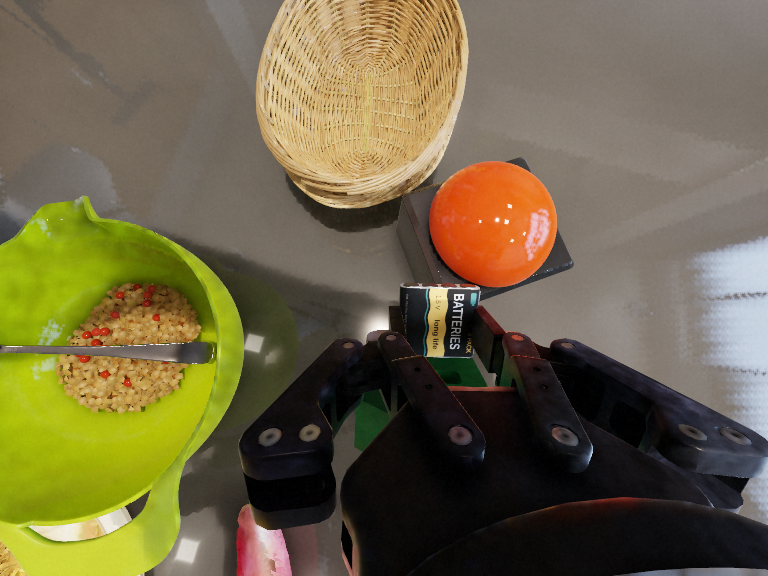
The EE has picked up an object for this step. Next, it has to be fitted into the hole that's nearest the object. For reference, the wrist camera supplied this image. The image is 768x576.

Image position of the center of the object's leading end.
(434, 354)

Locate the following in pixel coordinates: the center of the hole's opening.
(422, 375)

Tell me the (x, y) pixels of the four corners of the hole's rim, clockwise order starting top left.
(384, 366), (457, 370), (463, 384), (384, 380)

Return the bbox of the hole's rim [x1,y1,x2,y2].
[384, 366, 463, 384]

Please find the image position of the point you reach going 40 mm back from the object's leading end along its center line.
(439, 289)

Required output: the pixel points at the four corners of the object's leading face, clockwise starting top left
(397, 349), (469, 350), (474, 359), (398, 357)

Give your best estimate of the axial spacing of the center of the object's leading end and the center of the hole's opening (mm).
14 mm

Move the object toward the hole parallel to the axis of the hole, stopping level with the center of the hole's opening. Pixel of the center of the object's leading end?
(431, 373)

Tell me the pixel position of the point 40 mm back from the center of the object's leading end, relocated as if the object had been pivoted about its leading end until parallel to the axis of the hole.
(443, 292)

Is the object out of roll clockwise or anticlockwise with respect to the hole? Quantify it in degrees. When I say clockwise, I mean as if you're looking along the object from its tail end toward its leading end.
clockwise, 0.1°

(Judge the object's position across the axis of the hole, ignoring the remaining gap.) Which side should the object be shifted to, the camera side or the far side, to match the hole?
The camera side, 3 mm.

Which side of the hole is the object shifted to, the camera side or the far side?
The far side, 3 mm.

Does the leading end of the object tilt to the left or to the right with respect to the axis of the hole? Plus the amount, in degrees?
right, 3.7°

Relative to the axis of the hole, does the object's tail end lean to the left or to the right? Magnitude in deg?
left, 3.7°

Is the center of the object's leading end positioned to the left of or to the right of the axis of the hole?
right

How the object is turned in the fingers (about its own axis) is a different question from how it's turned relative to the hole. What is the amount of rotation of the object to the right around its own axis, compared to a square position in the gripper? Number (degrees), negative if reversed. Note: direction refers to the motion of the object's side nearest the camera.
-0.5

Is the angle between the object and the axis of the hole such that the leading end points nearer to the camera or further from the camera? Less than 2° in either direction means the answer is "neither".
nearer

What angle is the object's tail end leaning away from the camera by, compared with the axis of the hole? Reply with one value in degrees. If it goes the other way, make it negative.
5.0
